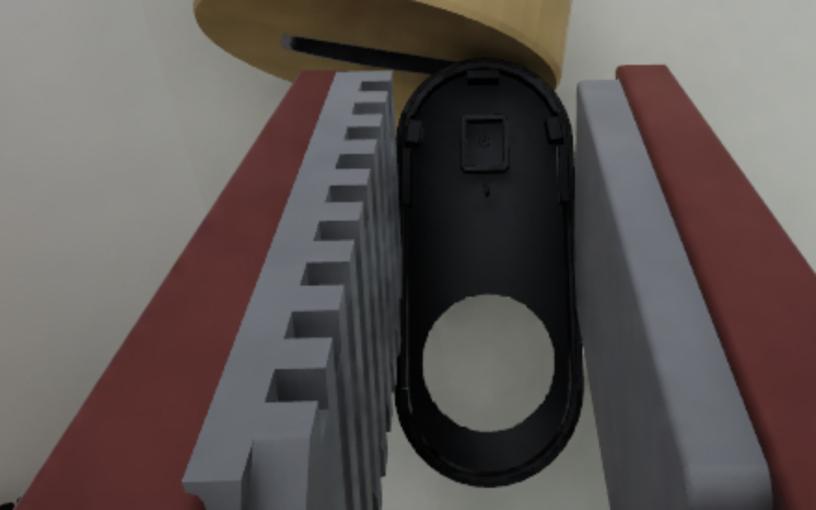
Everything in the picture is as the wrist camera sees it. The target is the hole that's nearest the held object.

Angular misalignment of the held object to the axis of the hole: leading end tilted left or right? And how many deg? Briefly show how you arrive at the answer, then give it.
Leading end at (483,57)
30 mm back along its center line: (489,448)
If it were straight, that would be at (415,445)
The difference has a component of 75.6 px right
At about 13.62 px/mm, that's 75.6 / 13.62 = 5.6 mm
Its back end leans asin(5.6 / 30) = 11° that way, so its leading end points left
Answer: left, 11°
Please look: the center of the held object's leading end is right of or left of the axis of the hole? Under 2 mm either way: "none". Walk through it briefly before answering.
Leading end at (483,57), hole at (378,58)
Gap along the axis ≈ 0.2 mm
Pushed straight in, it lands at (483,55)
Its miss has a component of 102.7 px right
Scale that way ≈ 11.88 px/mm
Offset = 102.7 / 11.88 = 8.6 mm
Answer: right
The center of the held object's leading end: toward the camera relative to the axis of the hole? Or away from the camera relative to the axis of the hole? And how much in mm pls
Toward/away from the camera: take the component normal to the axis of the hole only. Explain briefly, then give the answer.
Leading end at (483,57), hole at (378,58)
Gap along the axis ≈ 0.2 mm
Pushed straight in, it lands at (483,55)
Its miss has a component of 23.5 px toward the camera
Scale that way ≈ 3.66 px/mm
Offset = 23.5 / 3.66 = 6.4 mm
Answer: toward, 6.4 mm
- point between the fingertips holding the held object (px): (486,189)
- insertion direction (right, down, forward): [0.16, -0.94, 0.31]
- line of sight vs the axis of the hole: 73°
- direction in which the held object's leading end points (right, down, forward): [-0.02, -0.97, 0.26]
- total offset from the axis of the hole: 10.8 mm
